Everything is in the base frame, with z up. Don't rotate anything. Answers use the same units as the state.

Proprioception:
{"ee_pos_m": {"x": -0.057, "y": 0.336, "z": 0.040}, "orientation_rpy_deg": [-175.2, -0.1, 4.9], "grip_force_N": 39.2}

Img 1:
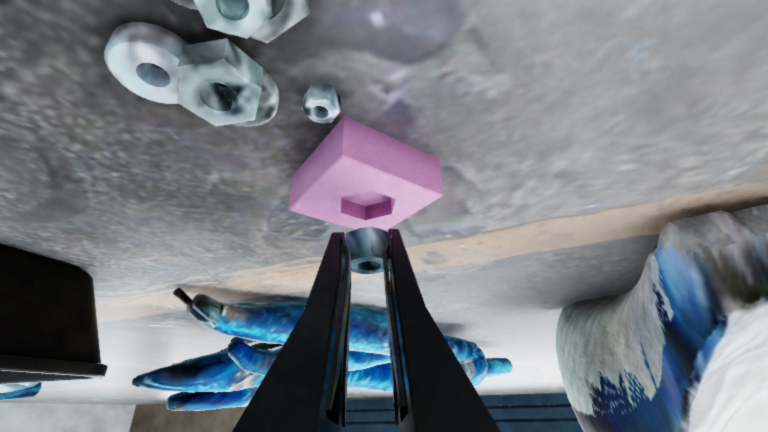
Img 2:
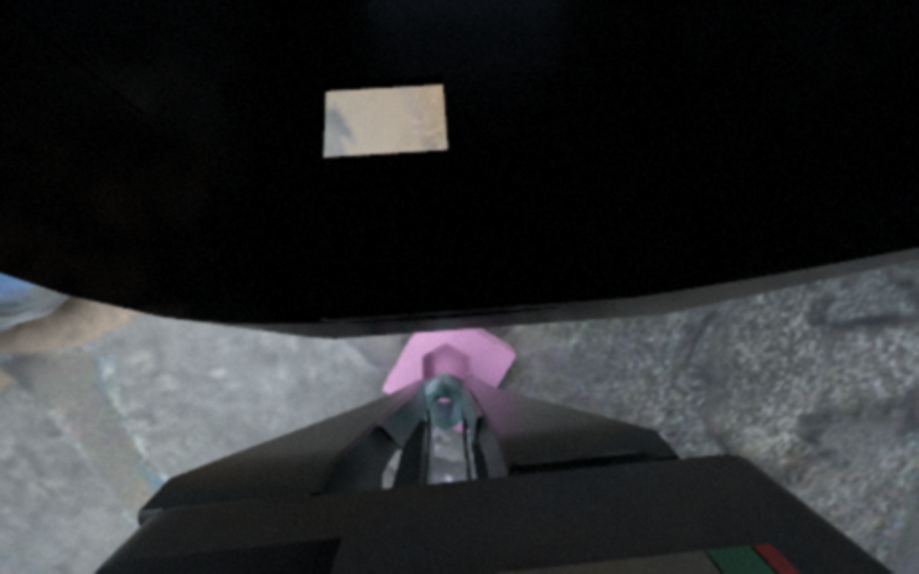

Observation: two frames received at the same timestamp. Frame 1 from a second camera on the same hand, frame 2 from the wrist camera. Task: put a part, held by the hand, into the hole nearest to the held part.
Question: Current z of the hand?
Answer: 0.040 m

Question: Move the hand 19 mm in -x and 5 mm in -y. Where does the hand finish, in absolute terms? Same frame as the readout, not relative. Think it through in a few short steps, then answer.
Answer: Now at {"x": -0.057, "y": 0.336, "z": 0.040}
Move by {"x": -0.019, "y": -0.005, "z": 0.000}
x: -0.057 - 0.019 = -0.076
y: 0.336 - 0.005 = 0.331
z: 0.040 + 0.000 = 0.040
Answer: {"x": -0.076, "y": 0.331, "z": 0.040}

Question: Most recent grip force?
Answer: 39.2 N
